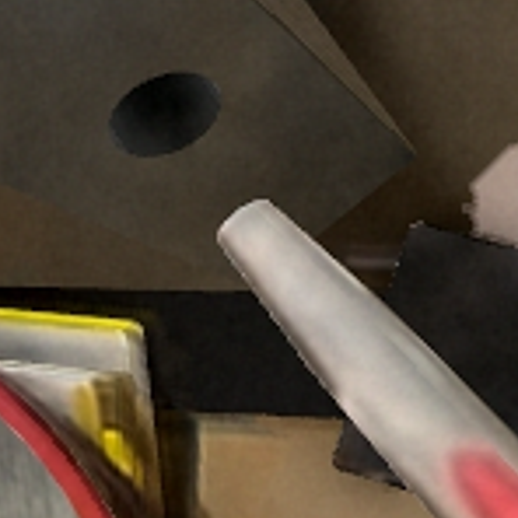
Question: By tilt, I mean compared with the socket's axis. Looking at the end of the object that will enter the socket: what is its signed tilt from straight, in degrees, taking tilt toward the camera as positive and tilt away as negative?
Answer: 10°
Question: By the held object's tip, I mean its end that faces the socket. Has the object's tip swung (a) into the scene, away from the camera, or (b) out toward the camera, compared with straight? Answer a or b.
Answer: b
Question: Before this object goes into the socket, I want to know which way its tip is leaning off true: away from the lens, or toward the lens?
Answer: Toward the lens
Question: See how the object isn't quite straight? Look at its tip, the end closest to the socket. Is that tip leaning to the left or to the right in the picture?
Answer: Left
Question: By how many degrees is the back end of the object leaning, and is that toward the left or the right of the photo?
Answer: 8°, toward the right.
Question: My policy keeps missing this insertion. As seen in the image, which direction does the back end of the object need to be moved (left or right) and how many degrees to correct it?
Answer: Left, 8 degrees
